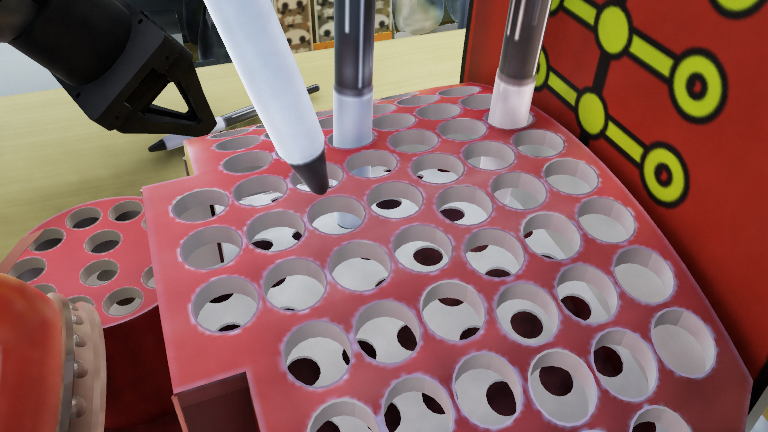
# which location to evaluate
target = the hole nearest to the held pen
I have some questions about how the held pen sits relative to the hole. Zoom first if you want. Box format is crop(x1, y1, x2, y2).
crop(210, 70, 420, 280)
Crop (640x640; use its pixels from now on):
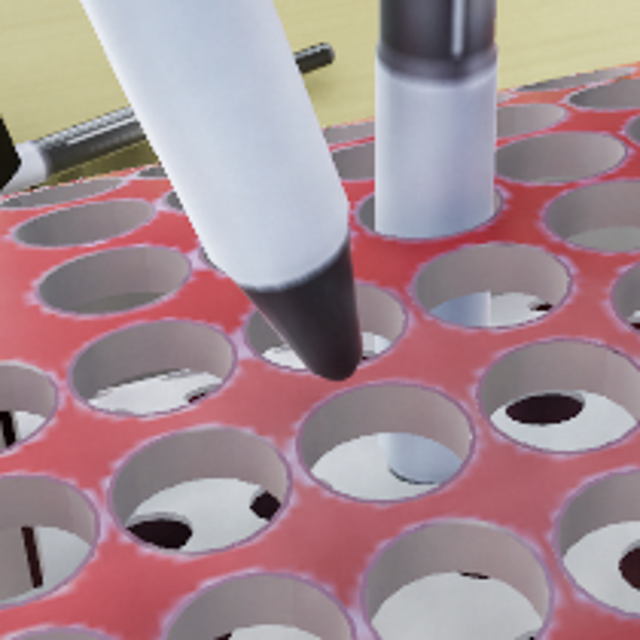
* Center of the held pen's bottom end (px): (341, 370)
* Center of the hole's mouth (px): (387, 441)
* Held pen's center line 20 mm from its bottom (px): (243, 149)
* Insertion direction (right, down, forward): [-0.01, 0.75, 0.66]
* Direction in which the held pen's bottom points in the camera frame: [0.26, 0.70, 0.66]
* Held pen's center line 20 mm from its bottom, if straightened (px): (324, 135)

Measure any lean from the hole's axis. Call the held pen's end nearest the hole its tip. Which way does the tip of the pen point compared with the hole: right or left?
Right

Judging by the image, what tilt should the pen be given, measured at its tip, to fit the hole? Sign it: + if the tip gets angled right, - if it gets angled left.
-16°

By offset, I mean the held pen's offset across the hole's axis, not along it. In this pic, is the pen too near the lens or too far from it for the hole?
Too near

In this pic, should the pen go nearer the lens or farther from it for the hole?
Farther

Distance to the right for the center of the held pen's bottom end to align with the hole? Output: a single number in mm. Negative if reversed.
+3.1

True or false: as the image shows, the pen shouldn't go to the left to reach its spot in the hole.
True
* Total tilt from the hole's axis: 16 deg
